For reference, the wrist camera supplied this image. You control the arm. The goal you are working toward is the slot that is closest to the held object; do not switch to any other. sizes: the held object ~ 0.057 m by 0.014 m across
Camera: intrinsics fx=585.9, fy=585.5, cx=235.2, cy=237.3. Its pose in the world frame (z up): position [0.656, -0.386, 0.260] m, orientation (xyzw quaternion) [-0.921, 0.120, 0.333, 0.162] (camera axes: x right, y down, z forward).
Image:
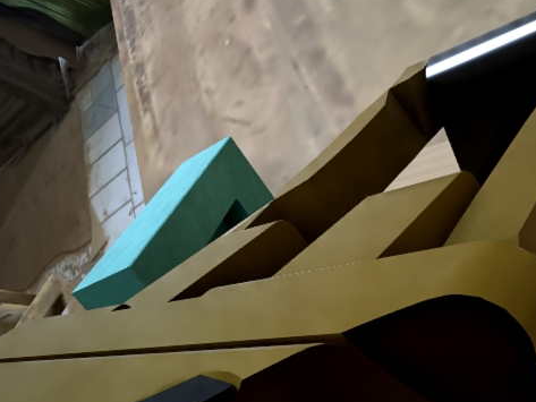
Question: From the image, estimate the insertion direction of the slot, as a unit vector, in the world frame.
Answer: [-1.00, 0.00, 0.00]
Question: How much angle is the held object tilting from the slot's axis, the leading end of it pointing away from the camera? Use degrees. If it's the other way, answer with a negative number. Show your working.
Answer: Leading end at x=254, y=231
10 mm back along its center line: x=271, y=227
If it were straight, that would be at x=272, y=223
The difference has a component of 2.1 px nearer to the camera
At about 1.23 px/mm, that's 2.1 / 1.23 = 1.7 mm
Its rear end leans asin(1.7 / 10) = 10° that way, so its leading end points further from the camera
=> 10
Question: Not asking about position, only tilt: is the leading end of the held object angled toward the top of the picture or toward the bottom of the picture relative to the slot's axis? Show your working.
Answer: Leading end at x=254, y=231
10 mm back along its center line: x=271, y=227
If it were straight, that would be at x=272, y=223
The difference has a component of 2.6 px toward the bottom of the picture
At about 2.36 px/mm, that's 2.6 / 2.36 = 1.1 mm
Its rear end leans asin(1.1 / 10) = 6° that way, so its leading end points toward the top of the picture
=> up
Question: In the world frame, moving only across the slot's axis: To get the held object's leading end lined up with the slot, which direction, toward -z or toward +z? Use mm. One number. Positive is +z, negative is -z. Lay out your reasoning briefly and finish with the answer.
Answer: Move toward the bottom of the picture ≈ -1.2 mm, along [0.00, -0.89, -0.46]
Move further from the camera ≈ 10.8 mm, along [0.00, 0.46, -0.89]
z: -1.2 × -0.46 + 10.8 × -0.89 = -9.1 mm
=> -9.1
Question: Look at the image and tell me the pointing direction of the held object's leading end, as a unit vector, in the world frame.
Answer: [-0.98, 0.17, -0.10]
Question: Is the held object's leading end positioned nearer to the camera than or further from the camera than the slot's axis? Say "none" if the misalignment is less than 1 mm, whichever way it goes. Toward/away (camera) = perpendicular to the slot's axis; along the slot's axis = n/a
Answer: nearer
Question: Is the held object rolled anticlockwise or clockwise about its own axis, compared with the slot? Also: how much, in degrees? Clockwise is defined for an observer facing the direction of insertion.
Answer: 13 deg clockwise
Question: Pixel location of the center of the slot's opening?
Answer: x=225, y=241
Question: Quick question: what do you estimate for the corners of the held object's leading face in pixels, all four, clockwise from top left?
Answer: x=206, y=245, x=282, y=192, x=294, y=219, x=221, y=276
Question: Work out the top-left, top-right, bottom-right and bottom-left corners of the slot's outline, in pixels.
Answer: x=236, y=198, x=252, y=220, x=212, y=291, x=192, y=266
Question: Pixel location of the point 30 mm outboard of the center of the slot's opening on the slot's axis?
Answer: x=275, y=219
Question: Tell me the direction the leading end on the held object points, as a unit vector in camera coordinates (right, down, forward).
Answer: [-0.69, 0.18, 0.70]
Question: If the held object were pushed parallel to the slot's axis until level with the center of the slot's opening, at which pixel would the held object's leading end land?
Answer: x=213, y=249
